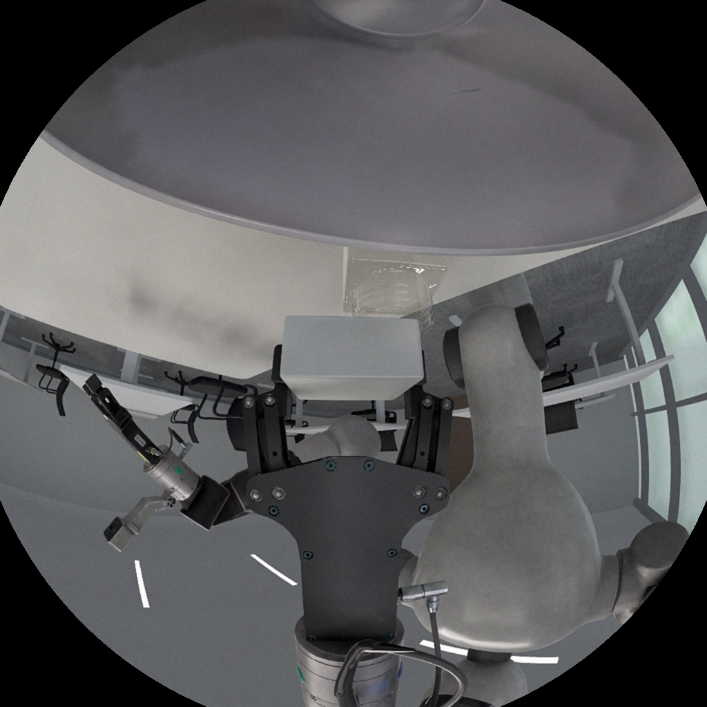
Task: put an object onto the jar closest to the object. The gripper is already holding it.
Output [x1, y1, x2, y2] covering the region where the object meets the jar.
[220, 150, 480, 410]
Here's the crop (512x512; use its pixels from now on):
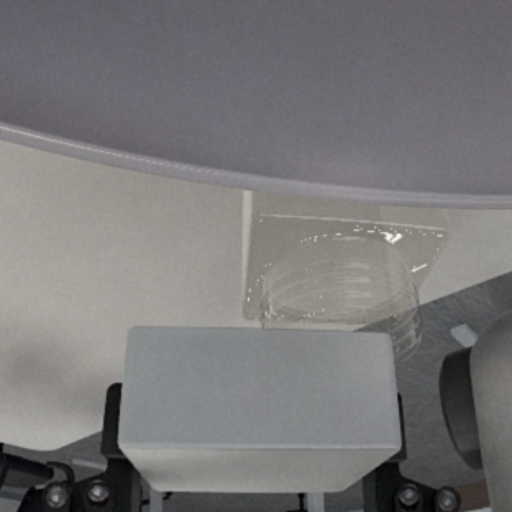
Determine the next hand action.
Shift the object 25 mm to the right and 11 mm further from the camera. Then slide it straight on.
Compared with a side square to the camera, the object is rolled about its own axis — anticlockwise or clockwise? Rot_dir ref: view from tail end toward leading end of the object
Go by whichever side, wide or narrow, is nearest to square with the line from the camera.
Clockwise
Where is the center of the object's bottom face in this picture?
(254, 377)
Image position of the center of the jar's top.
(343, 348)
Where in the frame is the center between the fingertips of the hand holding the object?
(254, 412)
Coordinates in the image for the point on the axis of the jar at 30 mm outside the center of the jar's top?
(351, 449)
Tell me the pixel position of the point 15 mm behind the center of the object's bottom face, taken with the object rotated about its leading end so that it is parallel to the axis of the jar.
(254, 432)
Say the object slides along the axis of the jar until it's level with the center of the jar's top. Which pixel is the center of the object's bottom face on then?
(253, 334)
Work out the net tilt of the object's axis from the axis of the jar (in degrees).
2
